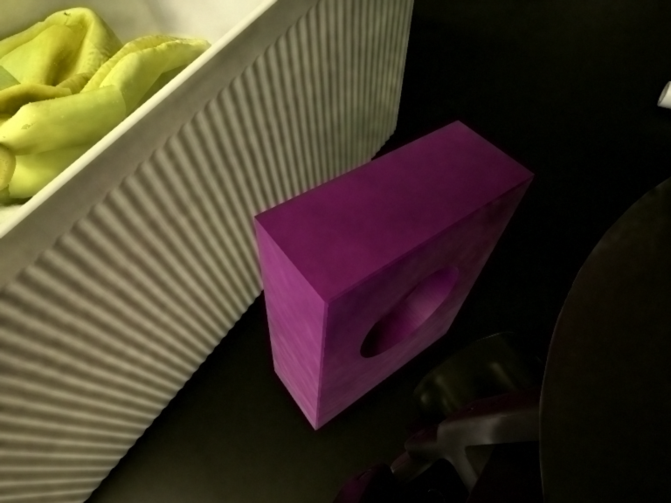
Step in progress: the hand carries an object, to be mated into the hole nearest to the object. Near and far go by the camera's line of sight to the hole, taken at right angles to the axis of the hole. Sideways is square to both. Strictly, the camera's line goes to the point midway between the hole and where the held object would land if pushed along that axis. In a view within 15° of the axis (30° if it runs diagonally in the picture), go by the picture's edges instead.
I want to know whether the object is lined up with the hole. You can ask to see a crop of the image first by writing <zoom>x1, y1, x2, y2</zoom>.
<zoom>300, 220, 560, 480</zoom>
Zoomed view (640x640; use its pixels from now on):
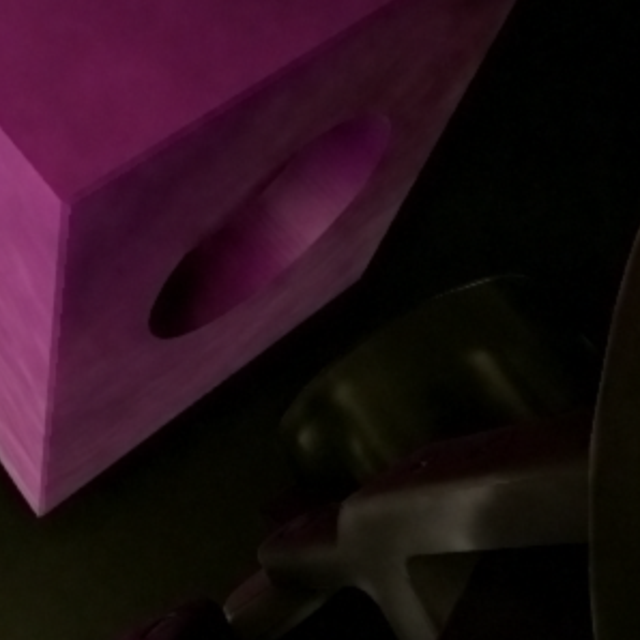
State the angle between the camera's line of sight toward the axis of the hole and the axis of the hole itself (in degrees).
75
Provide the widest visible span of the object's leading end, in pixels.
308
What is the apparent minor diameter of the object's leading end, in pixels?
99
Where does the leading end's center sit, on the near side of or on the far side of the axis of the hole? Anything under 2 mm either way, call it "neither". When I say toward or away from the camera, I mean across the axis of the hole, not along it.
neither
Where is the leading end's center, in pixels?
(407, 371)
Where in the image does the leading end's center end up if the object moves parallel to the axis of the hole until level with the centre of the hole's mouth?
(274, 229)
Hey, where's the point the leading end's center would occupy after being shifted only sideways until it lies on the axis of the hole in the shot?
(405, 371)
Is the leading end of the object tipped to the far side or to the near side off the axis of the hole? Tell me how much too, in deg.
12 degrees to the far side
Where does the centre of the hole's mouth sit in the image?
(273, 230)
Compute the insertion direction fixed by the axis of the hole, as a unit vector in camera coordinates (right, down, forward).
[-0.60, -0.66, 0.46]
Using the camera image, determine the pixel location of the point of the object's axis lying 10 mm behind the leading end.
(447, 428)
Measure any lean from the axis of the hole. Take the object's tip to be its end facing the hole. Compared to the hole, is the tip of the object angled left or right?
Right.
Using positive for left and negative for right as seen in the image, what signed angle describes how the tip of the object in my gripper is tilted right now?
-8°
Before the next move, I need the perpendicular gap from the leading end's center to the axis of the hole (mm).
0.5
